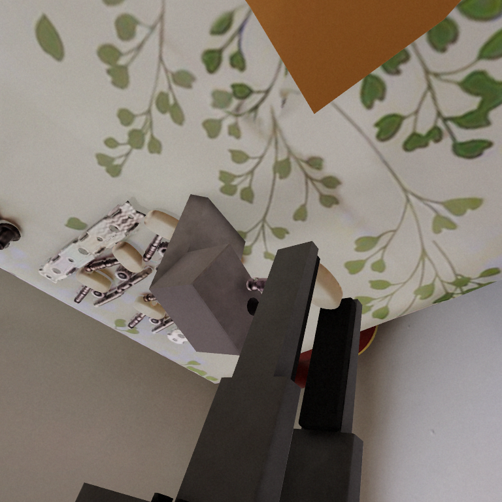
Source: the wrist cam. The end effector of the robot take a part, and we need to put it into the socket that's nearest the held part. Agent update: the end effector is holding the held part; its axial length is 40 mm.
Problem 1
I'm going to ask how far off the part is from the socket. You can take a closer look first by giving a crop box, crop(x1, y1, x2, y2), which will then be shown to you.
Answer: crop(200, 230, 300, 330)
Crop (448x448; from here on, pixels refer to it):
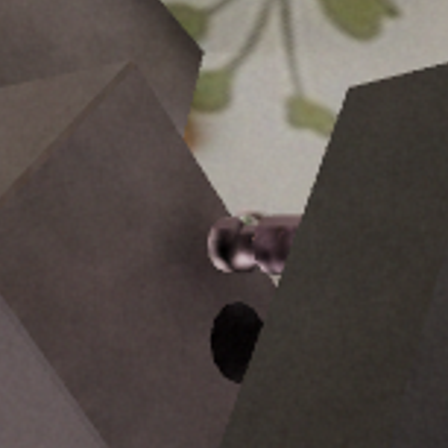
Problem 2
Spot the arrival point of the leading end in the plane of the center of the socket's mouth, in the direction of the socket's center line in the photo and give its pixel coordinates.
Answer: (220, 244)
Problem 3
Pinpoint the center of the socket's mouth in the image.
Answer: (239, 342)
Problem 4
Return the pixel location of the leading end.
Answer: (227, 244)
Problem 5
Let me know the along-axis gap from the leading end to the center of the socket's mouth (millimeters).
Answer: 0.9
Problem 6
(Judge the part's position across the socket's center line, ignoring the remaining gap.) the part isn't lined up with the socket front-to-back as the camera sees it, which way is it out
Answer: forward, toward the camera
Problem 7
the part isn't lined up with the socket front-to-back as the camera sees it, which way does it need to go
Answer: back, away from the camera
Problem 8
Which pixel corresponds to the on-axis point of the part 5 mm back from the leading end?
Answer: (267, 244)
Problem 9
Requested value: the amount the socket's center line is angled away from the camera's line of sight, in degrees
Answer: 45
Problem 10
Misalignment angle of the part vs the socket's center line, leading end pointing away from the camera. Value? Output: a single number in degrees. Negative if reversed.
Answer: -1
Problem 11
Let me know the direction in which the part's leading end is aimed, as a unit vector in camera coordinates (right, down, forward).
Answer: [-0.71, 0.06, 0.70]
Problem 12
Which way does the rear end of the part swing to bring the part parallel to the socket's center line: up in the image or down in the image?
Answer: Up
